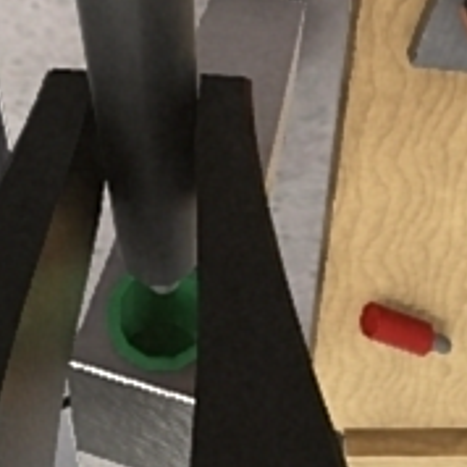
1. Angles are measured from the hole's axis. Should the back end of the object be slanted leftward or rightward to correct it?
It should be slanted rightward.
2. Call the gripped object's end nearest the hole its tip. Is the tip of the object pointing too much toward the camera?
No
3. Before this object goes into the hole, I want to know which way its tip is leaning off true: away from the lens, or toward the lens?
Away from the lens
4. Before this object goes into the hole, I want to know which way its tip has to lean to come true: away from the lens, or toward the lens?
Toward the lens
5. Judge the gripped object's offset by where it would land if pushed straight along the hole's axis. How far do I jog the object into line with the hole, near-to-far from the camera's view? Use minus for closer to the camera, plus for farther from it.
+2 mm
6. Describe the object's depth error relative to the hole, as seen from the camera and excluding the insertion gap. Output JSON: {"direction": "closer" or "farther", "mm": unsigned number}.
{"direction": "closer", "mm": 2}
